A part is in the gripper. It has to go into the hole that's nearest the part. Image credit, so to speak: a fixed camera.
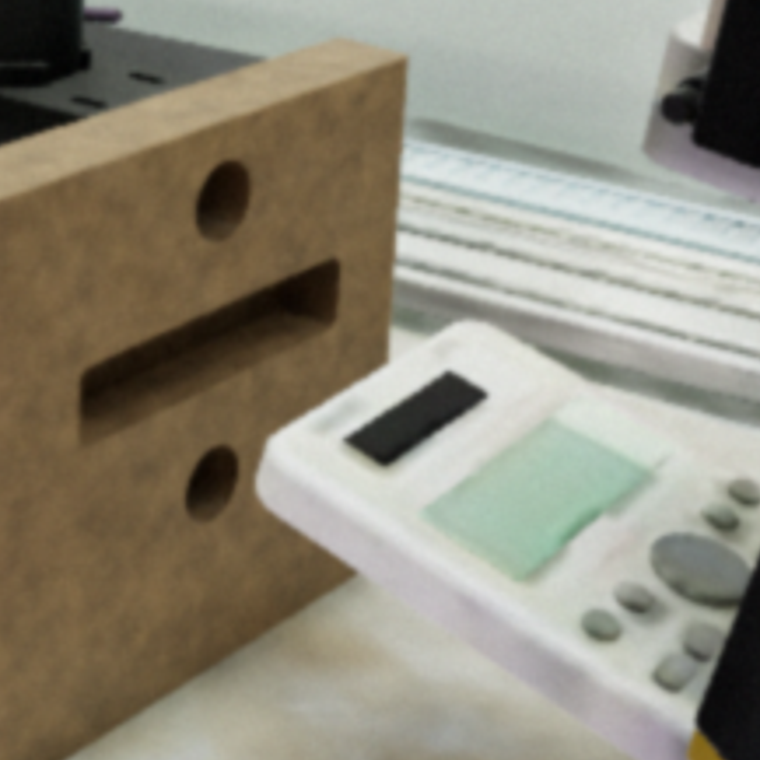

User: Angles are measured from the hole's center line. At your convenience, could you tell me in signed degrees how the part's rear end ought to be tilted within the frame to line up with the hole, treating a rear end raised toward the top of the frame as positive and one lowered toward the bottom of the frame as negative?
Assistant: +10.2°
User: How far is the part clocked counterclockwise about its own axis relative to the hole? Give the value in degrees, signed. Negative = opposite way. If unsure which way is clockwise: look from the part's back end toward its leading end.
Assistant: +0.1
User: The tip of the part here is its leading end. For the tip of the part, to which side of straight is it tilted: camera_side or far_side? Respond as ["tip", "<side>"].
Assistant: ["tip", "camera_side"]
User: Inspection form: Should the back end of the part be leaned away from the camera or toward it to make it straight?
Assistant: The back end should be leaned 10.0° toward the camera.
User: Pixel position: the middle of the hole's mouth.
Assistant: (217, 346)
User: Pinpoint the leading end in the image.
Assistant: (361, 394)
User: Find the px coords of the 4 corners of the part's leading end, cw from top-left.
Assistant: (261, 436), (462, 313), (447, 358), (246, 486)
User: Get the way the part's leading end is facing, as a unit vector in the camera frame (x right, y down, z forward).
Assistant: [-0.75, -0.43, 0.51]
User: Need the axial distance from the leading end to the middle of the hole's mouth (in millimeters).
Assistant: 37.2 mm
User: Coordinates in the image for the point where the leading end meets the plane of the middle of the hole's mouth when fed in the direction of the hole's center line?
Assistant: (216, 338)
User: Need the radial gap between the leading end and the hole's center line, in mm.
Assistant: 2.2 mm
